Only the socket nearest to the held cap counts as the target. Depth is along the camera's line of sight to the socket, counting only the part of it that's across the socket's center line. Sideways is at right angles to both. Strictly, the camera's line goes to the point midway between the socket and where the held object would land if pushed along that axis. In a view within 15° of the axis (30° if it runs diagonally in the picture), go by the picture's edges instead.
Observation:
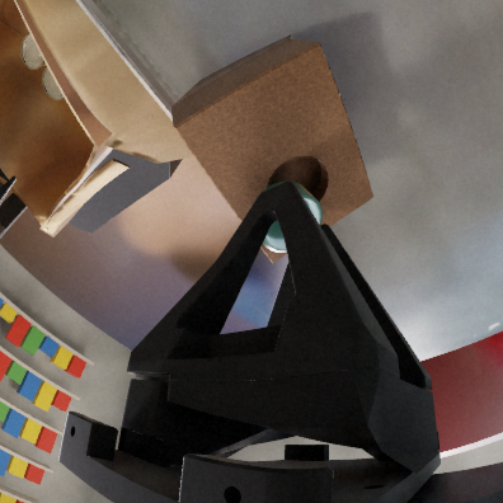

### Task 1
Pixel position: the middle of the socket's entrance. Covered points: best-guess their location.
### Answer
[298, 187]
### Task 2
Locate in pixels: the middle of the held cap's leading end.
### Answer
[281, 211]
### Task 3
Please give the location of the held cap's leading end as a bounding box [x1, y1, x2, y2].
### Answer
[250, 181, 310, 238]
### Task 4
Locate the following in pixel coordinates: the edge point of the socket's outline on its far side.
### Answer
[313, 207]
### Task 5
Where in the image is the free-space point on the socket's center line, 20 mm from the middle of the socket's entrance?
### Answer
[319, 211]
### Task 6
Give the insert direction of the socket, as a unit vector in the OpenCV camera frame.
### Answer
[-0.33, -0.46, 0.83]
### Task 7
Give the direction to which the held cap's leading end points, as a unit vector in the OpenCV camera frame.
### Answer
[-0.38, -0.41, 0.83]
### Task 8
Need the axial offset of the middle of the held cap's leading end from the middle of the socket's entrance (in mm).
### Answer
5 mm
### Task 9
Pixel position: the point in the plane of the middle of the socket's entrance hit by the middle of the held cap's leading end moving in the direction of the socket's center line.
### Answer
[277, 205]
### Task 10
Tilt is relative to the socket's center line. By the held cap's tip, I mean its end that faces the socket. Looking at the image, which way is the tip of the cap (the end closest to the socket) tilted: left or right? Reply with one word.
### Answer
left
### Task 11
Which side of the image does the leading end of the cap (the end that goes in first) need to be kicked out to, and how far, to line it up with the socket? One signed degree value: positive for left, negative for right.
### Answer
-4°
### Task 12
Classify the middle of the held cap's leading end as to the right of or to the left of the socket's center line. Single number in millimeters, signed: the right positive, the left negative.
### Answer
-12
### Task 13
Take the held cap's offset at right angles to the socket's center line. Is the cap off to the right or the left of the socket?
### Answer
It's off to the left.
